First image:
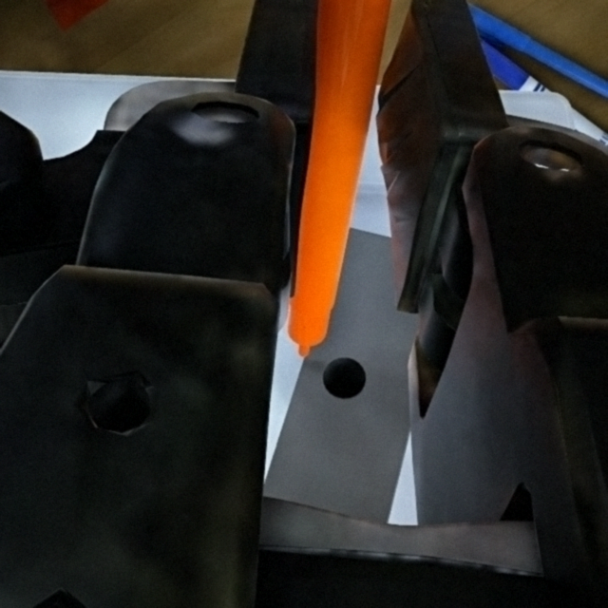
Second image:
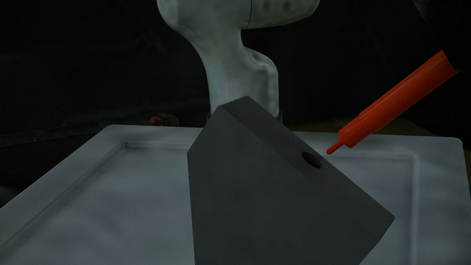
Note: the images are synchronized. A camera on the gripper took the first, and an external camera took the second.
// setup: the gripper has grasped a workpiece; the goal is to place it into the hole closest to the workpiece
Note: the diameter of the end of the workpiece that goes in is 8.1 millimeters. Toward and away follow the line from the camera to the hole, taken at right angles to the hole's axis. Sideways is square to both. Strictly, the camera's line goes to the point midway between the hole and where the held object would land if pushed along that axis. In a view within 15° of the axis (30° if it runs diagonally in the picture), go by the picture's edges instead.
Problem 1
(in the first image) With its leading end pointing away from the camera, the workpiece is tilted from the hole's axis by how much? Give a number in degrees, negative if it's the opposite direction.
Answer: -12

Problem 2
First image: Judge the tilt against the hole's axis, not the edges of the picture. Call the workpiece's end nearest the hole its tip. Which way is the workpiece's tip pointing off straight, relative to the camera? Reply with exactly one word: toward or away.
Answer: toward

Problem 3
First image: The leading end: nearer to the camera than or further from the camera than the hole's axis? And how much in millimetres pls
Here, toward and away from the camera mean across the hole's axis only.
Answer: Further, 5.0 mm

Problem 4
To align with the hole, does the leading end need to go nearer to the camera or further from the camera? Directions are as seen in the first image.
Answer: Nearer

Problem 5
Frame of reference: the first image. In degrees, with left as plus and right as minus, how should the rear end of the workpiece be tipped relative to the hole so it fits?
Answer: +7°

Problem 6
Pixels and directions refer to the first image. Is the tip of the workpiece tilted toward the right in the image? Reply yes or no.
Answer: no
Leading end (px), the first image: (303, 354)
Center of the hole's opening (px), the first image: (344, 377)
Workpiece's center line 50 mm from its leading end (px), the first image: (328, 186)
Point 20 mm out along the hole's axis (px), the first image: (345, 345)
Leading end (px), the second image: (327, 153)
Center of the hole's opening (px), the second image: (311, 160)
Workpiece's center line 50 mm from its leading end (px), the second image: (432, 73)
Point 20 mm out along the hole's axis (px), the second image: (343, 119)
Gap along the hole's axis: 2.2 mm
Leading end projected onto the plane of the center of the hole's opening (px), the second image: (323, 157)
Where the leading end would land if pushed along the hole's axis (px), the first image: (303, 357)
